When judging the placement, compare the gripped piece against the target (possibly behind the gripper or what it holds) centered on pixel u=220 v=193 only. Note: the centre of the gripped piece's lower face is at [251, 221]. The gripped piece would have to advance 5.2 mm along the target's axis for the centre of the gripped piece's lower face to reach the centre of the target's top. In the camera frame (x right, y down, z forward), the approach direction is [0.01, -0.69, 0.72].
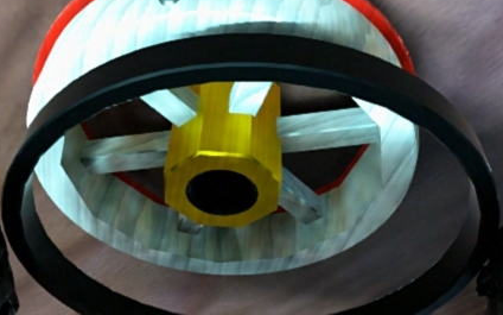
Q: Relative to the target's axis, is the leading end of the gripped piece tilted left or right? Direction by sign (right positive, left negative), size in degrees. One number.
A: -0.1
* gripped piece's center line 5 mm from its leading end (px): [250, 248]
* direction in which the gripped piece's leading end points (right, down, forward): [0.01, -0.70, 0.72]
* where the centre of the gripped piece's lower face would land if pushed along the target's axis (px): [251, 195]
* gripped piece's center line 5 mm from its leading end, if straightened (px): [250, 248]
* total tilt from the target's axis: 0.2°
